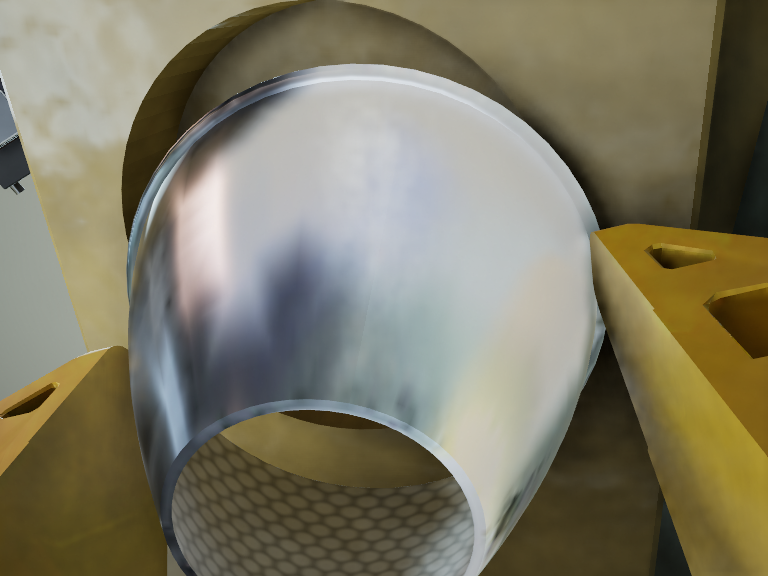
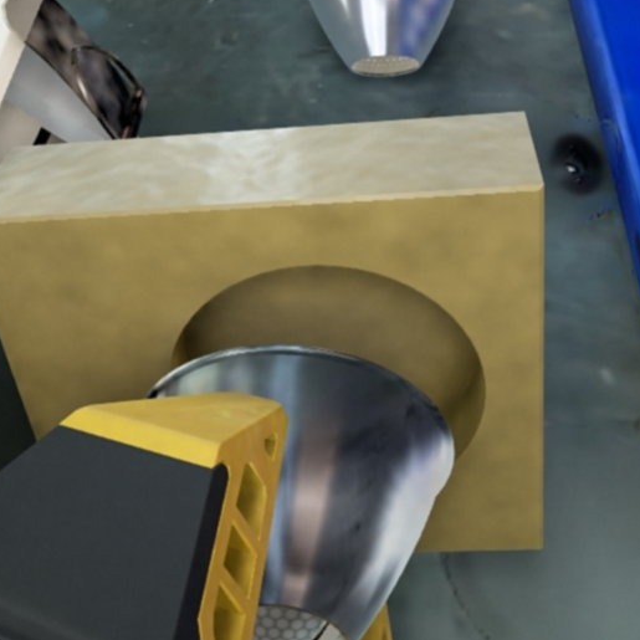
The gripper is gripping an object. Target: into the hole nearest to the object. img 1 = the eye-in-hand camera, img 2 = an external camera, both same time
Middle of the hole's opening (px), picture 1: (326, 245)
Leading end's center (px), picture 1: (363, 313)
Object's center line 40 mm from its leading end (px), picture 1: (329, 494)
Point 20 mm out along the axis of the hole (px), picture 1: (284, 296)
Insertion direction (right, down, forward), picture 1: [0.22, -0.42, 0.88]
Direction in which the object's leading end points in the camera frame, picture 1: [0.06, -0.43, 0.90]
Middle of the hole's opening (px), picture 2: (325, 394)
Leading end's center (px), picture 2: (293, 449)
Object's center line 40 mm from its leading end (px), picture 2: (276, 616)
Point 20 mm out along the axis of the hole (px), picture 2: (320, 457)
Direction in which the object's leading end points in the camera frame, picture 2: [0.06, -0.62, 0.78]
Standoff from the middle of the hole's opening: 9.3 mm
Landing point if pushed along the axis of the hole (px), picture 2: (297, 421)
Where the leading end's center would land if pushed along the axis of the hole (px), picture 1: (377, 289)

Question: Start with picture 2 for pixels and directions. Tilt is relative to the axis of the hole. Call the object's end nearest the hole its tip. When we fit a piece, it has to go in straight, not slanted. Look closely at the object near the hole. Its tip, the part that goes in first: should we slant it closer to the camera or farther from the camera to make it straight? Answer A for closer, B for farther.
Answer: B

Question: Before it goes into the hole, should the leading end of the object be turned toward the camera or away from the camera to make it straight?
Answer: away

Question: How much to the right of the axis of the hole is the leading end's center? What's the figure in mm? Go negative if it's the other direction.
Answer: -6.3

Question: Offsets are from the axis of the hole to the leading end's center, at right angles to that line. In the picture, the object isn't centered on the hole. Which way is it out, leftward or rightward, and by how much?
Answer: Leftward, 6.3 mm

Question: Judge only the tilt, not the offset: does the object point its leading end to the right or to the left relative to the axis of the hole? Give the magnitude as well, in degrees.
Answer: Left, 1 degree

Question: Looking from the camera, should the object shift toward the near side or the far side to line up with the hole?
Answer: Near side

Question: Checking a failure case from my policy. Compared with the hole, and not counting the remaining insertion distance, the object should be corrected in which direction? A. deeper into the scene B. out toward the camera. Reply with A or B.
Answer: B
